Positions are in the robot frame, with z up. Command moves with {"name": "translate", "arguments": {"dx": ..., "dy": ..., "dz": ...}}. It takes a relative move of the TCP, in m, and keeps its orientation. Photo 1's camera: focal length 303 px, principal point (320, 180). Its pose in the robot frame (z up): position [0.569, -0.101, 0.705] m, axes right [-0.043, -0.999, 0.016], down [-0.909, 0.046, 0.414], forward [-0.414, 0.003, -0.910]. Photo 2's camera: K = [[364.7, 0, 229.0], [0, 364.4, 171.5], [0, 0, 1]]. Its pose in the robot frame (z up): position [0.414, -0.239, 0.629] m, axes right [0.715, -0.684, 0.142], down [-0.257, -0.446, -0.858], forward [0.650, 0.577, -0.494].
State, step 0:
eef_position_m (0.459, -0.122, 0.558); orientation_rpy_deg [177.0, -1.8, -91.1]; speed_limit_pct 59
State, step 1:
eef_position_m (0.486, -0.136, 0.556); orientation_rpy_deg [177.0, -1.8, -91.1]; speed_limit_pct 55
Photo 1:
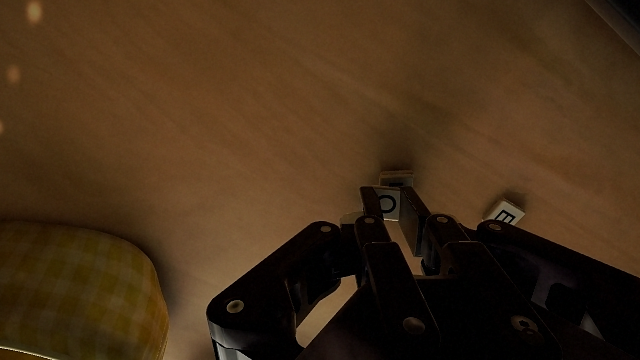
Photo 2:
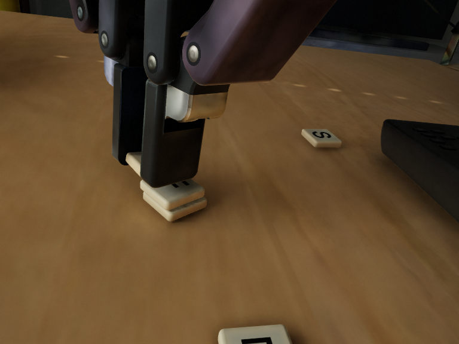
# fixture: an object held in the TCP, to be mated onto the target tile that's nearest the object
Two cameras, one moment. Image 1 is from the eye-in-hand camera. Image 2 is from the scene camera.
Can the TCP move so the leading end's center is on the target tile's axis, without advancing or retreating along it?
{"name": "translate", "arguments": {"dx": 0.004, "dy": -0.007, "dz": 0.000}}
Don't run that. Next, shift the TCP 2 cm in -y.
{"name": "translate", "arguments": {"dx": 0.000, "dy": -0.020, "dz": 0.000}}
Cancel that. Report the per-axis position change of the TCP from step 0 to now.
(0.027, -0.014, -0.002)
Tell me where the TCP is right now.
(0.486, -0.136, 0.556)
